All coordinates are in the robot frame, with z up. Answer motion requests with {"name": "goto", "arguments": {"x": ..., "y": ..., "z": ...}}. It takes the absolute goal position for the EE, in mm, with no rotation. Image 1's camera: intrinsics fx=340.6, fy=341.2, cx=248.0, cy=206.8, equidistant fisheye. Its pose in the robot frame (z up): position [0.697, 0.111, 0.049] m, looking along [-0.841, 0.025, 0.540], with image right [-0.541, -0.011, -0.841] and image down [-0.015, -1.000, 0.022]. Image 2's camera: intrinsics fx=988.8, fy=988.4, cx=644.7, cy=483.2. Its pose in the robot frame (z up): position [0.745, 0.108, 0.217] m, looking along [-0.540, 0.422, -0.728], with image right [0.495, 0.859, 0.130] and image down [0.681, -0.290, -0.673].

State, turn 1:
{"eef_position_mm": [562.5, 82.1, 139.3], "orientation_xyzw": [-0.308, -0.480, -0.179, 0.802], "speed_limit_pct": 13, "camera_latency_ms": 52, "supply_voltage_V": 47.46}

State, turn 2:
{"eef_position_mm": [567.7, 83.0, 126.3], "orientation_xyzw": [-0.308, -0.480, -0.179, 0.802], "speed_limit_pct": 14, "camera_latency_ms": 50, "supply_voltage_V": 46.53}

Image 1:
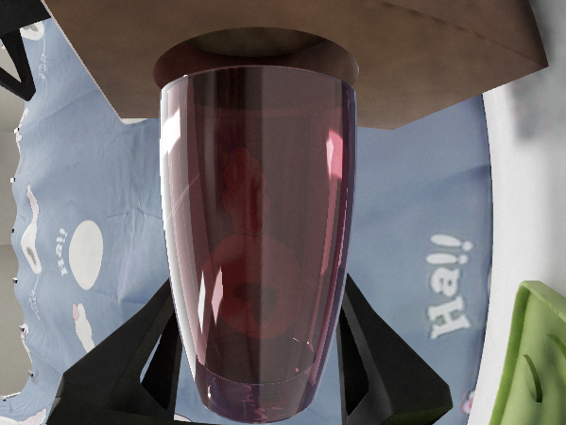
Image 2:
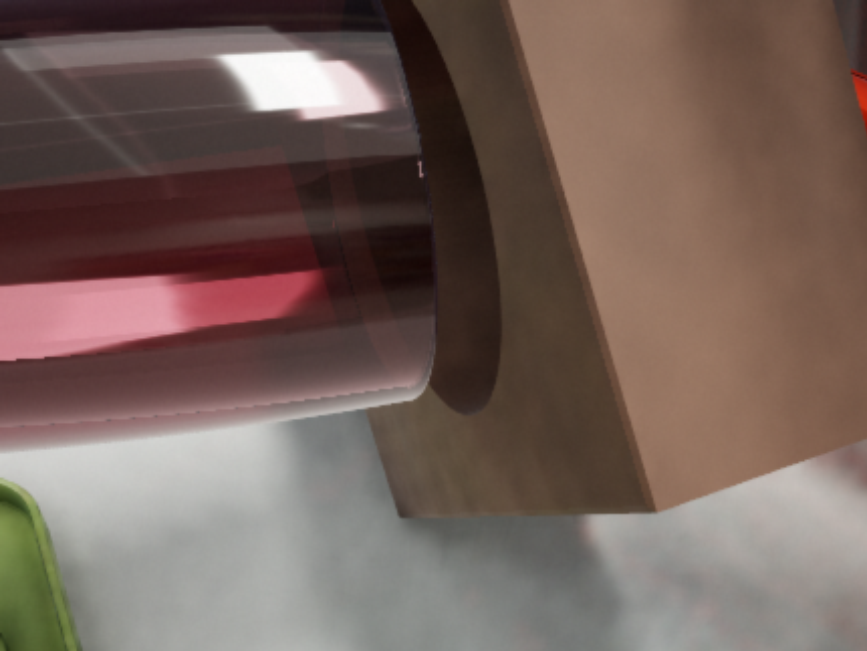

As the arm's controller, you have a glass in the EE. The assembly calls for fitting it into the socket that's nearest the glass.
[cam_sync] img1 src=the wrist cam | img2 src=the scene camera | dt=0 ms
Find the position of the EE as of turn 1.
[562.5, 82.1, 139.3]
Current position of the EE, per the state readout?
[567.7, 83.0, 126.3]
